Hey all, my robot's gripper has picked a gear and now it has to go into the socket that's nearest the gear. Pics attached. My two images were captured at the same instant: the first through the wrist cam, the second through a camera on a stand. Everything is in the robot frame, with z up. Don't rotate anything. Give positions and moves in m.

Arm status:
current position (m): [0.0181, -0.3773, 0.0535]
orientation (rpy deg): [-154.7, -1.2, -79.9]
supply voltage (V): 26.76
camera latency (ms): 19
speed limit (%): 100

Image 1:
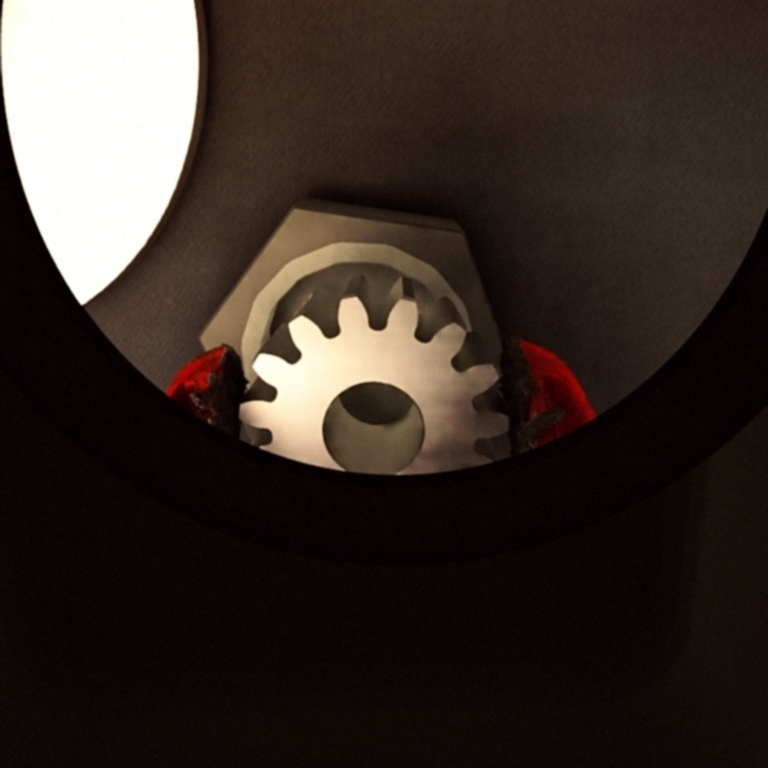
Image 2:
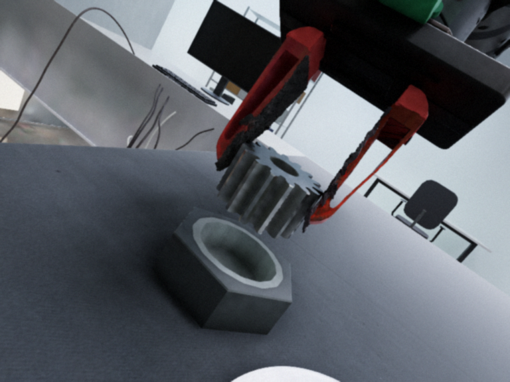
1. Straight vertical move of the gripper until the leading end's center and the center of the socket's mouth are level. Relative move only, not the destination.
[0.0000, 0.0000, -0.0225]

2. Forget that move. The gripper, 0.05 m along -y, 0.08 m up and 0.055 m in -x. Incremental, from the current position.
[-0.0550, -0.0500, 0.0800]
